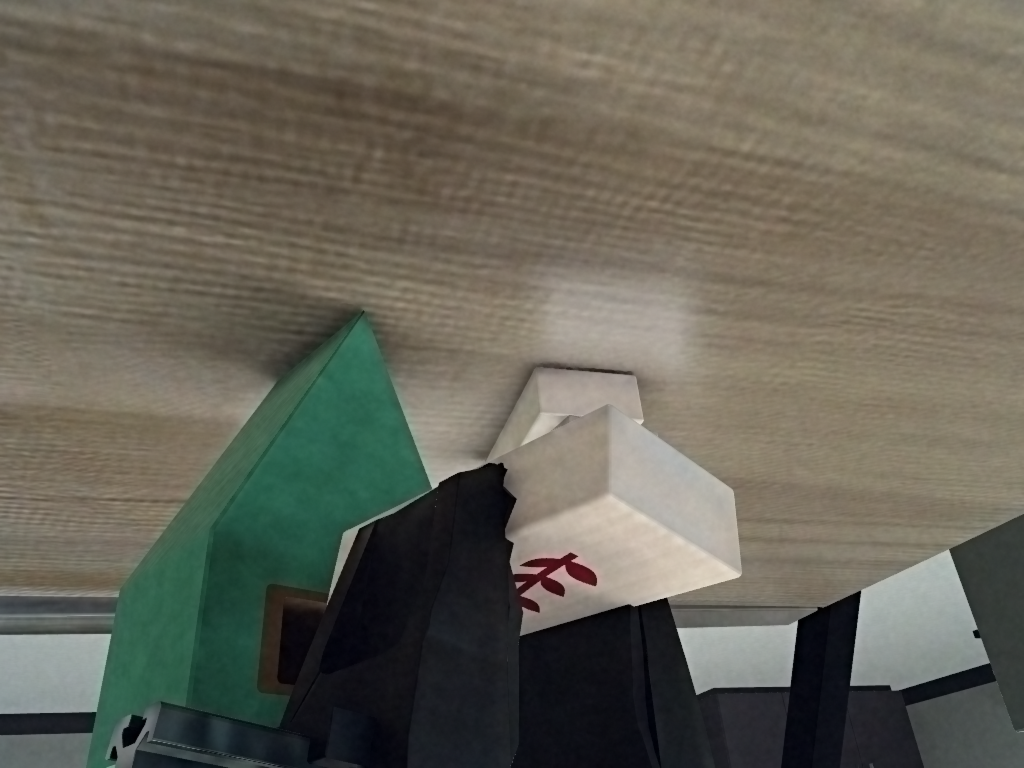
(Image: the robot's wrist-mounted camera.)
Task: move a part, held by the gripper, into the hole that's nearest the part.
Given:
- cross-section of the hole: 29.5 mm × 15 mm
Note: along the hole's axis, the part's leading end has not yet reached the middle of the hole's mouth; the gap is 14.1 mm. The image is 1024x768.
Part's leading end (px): (400, 595)

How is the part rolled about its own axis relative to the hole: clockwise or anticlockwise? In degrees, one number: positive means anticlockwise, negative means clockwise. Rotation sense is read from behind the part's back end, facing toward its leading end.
-10

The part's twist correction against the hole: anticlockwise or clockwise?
The twist correction is anticlockwise.
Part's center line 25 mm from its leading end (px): (495, 559)

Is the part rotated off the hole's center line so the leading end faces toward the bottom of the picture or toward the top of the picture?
Up

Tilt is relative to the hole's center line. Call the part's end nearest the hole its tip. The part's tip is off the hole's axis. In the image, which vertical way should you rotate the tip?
Down
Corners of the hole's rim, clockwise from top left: (284, 595), (416, 618), (416, 696), (276, 683)

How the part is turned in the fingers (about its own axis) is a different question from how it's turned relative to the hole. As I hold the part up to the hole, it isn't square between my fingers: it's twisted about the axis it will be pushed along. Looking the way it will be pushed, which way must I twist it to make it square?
Counterclockwise

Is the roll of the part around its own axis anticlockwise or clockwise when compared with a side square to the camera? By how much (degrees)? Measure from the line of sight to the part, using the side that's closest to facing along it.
35° clockwise

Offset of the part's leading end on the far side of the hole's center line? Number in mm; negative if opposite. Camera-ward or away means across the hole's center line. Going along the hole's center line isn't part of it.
3.0

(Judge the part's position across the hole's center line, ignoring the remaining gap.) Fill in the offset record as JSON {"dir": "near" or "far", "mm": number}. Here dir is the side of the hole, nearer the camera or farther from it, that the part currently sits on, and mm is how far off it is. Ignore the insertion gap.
{"dir": "far", "mm": 3.0}
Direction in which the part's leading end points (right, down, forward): [-0.70, 0.39, 0.60]
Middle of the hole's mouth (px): (352, 648)
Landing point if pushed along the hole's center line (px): (355, 614)
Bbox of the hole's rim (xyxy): [276, 595, 416, 696]
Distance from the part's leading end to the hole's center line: 6.2 mm
